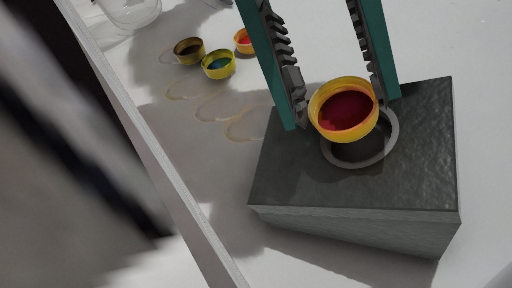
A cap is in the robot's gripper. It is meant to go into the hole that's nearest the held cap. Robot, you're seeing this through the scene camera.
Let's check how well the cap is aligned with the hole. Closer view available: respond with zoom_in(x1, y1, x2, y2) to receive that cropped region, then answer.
zoom_in(270, 70, 420, 220)
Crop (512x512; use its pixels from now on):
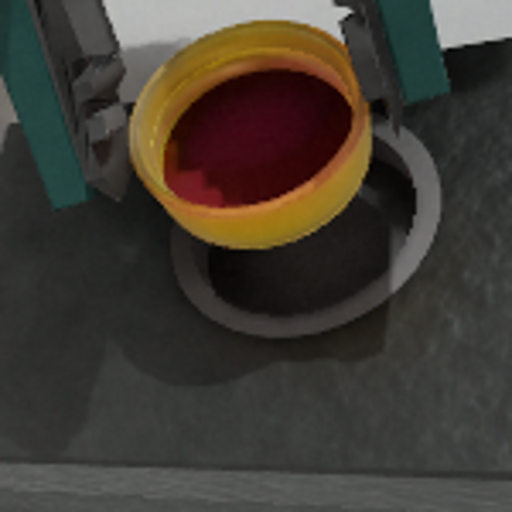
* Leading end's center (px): (262, 161)
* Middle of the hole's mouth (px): (297, 216)
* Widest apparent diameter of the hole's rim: 234 px
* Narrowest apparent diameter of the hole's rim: 180 px
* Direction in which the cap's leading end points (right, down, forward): [0.44, 0.47, 0.76]
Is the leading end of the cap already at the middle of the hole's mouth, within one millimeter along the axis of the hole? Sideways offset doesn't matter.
No
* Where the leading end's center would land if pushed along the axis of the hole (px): (288, 205)
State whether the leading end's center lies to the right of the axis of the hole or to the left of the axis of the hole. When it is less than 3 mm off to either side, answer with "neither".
neither
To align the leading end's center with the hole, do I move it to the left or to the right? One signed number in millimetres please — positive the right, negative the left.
+0.2
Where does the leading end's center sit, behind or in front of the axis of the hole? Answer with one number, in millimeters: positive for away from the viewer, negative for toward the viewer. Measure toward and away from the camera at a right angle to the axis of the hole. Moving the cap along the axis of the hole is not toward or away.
+2.2
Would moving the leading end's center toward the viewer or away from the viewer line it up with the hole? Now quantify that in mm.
Toward, 2.2 mm
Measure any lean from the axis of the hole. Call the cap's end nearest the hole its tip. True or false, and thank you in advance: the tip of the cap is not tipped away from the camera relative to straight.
False
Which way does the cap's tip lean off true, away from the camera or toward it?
Away
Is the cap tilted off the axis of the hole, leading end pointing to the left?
Yes
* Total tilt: 7.2°
